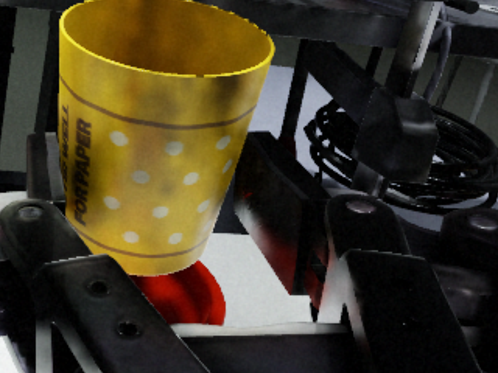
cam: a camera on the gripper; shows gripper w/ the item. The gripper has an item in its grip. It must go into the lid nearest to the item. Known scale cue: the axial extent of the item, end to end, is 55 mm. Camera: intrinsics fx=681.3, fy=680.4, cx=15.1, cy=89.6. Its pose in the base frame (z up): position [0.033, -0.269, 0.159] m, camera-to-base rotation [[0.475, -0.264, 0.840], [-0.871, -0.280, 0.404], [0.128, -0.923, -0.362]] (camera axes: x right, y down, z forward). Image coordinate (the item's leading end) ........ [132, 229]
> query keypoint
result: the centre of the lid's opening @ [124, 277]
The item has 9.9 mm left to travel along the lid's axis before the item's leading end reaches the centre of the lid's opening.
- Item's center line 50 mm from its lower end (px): [162, 51]
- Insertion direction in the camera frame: [-0.13, 0.92, 0.36]
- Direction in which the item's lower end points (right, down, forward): [-0.05, 0.89, 0.46]
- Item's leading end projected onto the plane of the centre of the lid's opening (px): [125, 261]
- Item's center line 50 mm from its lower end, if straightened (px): [173, 45]
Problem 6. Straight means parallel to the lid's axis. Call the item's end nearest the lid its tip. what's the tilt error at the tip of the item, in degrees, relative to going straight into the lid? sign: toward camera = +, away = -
-6.9°
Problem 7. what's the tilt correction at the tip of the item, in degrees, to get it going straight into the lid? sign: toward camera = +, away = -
+6.9°
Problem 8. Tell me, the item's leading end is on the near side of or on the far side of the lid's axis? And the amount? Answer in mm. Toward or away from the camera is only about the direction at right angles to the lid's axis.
Far side, 7 mm
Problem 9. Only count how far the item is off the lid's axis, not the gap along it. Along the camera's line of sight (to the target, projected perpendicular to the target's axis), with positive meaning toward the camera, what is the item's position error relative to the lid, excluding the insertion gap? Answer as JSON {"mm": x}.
{"mm": -7}
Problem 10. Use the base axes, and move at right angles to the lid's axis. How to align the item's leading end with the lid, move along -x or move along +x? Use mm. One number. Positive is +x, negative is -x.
-7
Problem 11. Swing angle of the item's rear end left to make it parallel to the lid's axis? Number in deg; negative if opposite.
-2.4
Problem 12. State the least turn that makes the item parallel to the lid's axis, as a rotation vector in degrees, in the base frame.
[1, 7, 0]
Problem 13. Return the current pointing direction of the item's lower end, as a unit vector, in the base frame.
[0.13, -0.01, -0.99]
